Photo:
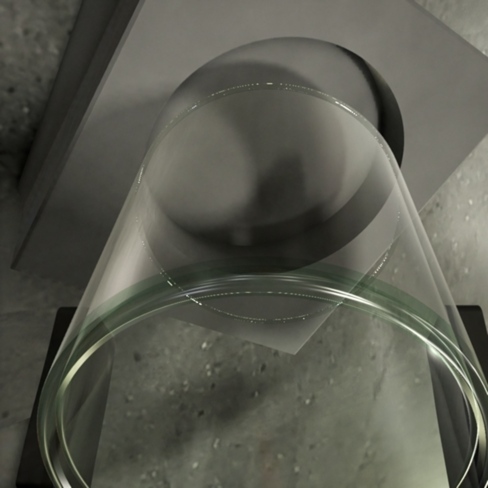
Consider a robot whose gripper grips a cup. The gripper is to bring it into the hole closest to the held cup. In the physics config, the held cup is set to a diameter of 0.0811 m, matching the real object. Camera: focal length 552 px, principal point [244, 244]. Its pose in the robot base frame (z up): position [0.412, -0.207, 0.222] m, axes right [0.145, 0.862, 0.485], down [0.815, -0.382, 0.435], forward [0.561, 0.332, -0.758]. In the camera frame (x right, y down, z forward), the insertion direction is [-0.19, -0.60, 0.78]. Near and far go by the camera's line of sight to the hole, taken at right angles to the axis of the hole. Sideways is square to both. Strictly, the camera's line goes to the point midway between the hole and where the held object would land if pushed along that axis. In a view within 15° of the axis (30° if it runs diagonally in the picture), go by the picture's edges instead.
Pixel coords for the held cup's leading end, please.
[268, 215]
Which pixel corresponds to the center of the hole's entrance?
[276, 173]
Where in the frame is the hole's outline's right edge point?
[401, 117]
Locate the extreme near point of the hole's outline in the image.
[225, 51]
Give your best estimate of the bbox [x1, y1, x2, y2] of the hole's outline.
[142, 36, 403, 274]
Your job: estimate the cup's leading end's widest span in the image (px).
268
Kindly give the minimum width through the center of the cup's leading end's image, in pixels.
238
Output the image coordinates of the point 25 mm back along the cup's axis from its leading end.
[267, 258]
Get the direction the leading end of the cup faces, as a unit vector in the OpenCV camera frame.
[0.05, -0.50, 0.86]
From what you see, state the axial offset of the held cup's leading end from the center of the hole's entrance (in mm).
13.7
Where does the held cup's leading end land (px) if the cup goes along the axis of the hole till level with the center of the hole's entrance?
[258, 192]
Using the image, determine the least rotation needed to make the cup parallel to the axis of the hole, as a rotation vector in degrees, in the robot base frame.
[-13, 8, 4]
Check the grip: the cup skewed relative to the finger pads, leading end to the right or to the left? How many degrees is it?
1° left
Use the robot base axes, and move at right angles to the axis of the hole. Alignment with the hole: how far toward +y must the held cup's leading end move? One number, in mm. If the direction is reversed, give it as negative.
+6.1
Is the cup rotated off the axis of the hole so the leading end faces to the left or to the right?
Right
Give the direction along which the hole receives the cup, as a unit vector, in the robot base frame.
[-0.08, 0.32, -0.94]
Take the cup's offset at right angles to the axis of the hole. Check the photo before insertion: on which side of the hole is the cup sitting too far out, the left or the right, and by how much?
The left, 7.8 mm
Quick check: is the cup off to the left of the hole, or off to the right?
It's off to the left.
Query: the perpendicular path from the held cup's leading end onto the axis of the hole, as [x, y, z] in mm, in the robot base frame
[-5.6, 6.1, 2.5]
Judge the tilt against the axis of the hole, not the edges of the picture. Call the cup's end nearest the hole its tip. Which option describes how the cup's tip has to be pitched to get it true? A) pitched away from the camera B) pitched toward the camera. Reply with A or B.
B
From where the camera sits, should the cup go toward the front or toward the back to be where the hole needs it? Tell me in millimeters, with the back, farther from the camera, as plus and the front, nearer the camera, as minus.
-3.9 mm
